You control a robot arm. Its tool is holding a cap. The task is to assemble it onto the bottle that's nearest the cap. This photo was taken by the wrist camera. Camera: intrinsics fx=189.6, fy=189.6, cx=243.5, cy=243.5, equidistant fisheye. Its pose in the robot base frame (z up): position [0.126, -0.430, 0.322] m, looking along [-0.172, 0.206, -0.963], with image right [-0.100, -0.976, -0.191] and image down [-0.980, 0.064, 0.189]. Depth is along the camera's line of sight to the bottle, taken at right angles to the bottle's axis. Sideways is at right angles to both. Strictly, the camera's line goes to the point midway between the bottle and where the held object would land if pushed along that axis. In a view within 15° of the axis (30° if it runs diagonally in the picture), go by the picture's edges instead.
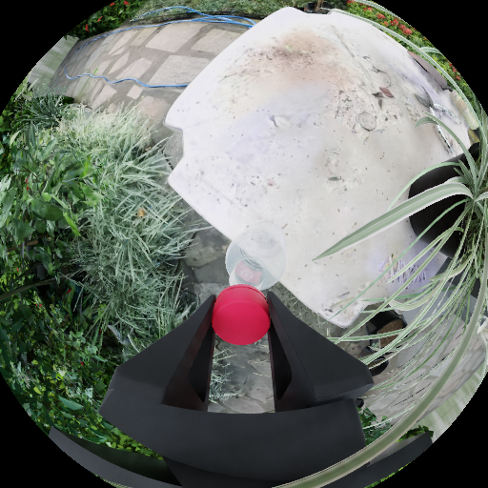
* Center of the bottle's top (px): x=245, y=281
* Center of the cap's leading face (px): x=241, y=307
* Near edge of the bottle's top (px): x=251, y=267
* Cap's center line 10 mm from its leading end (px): x=241, y=316
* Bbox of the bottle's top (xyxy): [229, 265, 262, 296]
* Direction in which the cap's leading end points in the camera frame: [0.00, -0.21, 0.98]
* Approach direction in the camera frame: [0.19, -0.19, 0.96]
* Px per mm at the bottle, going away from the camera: 1.2
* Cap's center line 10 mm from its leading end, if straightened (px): x=237, y=316
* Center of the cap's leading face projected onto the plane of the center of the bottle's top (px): x=249, y=287

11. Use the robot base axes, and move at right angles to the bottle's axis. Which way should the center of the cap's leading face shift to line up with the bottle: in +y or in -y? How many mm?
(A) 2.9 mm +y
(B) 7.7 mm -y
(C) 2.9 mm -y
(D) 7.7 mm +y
A

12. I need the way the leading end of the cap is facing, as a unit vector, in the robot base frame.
[0.04, 0.18, -0.98]

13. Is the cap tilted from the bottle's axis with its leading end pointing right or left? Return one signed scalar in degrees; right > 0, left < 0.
-10

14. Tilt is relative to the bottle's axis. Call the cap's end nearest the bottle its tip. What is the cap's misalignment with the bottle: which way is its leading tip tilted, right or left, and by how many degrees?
Left, 10 degrees

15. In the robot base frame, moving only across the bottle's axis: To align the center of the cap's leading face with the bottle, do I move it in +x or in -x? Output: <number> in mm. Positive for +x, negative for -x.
4.8

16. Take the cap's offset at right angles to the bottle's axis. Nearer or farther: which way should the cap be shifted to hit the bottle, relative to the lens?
Nearer

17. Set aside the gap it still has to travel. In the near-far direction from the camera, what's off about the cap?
It's too far from the camera.

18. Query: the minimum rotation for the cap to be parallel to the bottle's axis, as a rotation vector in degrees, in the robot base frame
[-11, 2, 0]
